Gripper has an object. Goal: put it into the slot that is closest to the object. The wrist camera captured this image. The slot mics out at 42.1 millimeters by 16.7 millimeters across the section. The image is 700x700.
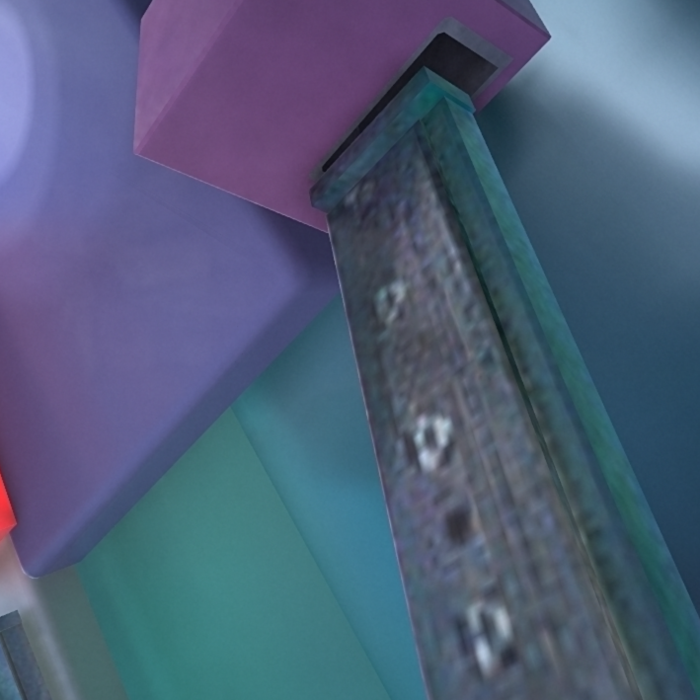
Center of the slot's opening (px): [405, 120]
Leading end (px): [384, 143]
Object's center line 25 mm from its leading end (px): [409, 223]
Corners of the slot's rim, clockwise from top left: [441, 30], [498, 67], [376, 195], [319, 169]
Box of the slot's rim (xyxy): [319, 30, 498, 195]
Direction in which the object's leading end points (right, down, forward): [-0.19, -0.73, 0.66]
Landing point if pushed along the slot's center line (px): [383, 138]

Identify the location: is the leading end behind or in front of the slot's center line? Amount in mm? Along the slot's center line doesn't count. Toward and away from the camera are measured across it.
Behind, 3 mm

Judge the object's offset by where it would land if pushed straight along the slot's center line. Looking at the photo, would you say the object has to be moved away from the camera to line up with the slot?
No

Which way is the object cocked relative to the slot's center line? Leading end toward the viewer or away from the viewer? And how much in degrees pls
Toward, 1 deg

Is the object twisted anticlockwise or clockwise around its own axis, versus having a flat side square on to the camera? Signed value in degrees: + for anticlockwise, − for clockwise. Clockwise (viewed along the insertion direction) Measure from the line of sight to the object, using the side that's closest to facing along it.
36

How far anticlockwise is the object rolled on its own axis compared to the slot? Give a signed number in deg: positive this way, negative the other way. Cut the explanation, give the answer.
-2

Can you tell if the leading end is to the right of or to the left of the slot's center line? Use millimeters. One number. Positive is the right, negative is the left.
-6

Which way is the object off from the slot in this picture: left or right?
left
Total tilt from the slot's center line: 1 deg
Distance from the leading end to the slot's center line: 7 mm
